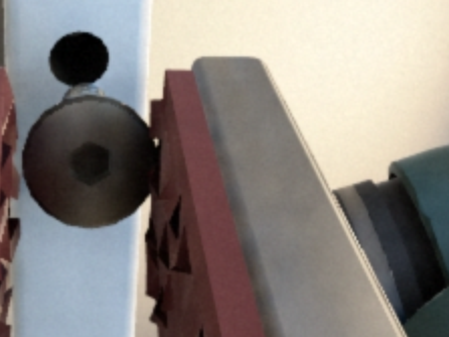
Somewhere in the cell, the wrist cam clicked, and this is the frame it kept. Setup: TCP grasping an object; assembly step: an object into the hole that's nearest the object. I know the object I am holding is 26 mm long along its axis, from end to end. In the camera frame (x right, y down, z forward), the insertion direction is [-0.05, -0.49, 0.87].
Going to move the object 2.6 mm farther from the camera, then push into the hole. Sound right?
No. That move goes the wrong way. Swing the object's tail end 18.3° farther from the camera, pivoting on its leading end. Shift the object 2.6 mm closer to the camera. Then guide it straight in.
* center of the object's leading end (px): (84, 105)
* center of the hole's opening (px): (79, 59)
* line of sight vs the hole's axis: 25.3°
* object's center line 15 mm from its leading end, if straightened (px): (101, 183)
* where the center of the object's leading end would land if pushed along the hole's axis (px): (79, 81)
